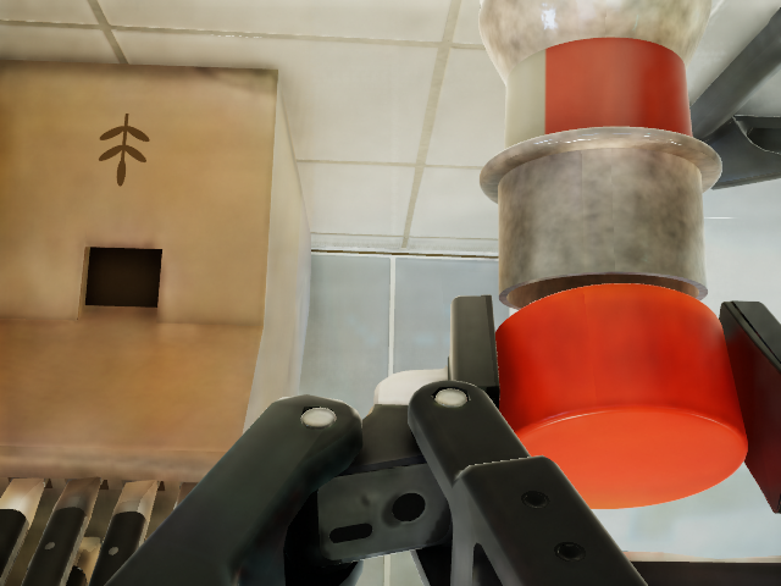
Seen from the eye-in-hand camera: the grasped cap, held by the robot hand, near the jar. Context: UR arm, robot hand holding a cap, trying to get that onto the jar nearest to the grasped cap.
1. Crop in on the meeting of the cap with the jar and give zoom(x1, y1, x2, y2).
zoom(420, 100, 780, 460)
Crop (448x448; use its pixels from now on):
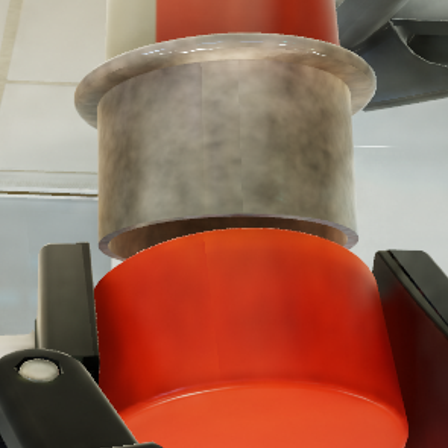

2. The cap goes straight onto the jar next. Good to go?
No. Tilt the cap's rear end 5° to the left and 21° away from the viewer, pivoting on its leading end. Move the cap 3.0 mm toward the viewer. Then guide it straight on.

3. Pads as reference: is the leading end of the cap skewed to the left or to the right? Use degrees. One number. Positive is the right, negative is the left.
-1

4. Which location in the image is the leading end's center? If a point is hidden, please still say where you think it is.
[227, 308]

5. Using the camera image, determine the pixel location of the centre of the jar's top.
[225, 245]

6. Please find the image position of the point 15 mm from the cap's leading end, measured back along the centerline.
[239, 398]

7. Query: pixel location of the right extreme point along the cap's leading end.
[376, 295]

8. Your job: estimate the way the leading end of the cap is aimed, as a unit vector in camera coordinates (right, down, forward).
[0.02, -0.82, 0.57]

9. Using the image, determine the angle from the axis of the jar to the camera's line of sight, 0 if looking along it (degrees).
77

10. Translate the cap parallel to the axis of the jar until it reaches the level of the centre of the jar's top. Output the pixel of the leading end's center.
[225, 249]

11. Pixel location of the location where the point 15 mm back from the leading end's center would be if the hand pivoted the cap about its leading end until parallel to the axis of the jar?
[230, 409]
